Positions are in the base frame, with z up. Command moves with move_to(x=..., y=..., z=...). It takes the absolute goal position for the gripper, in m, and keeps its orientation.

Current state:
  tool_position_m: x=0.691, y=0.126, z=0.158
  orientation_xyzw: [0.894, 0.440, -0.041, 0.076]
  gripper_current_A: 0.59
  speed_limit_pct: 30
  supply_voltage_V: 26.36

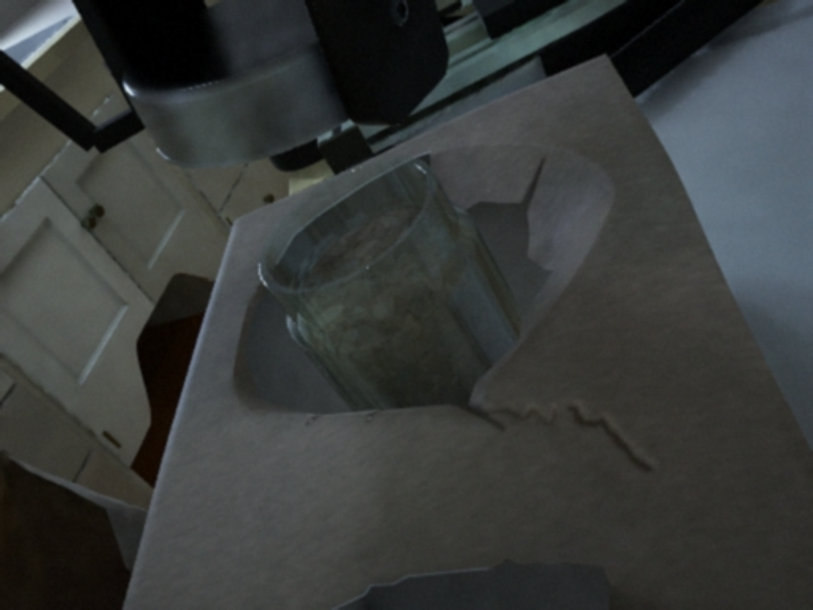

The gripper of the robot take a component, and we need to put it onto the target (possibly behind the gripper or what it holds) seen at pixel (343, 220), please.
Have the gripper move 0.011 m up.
move_to(x=0.691, y=0.126, z=0.169)

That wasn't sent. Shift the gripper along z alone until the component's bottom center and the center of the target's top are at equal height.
move_to(x=0.691, y=0.126, z=0.132)
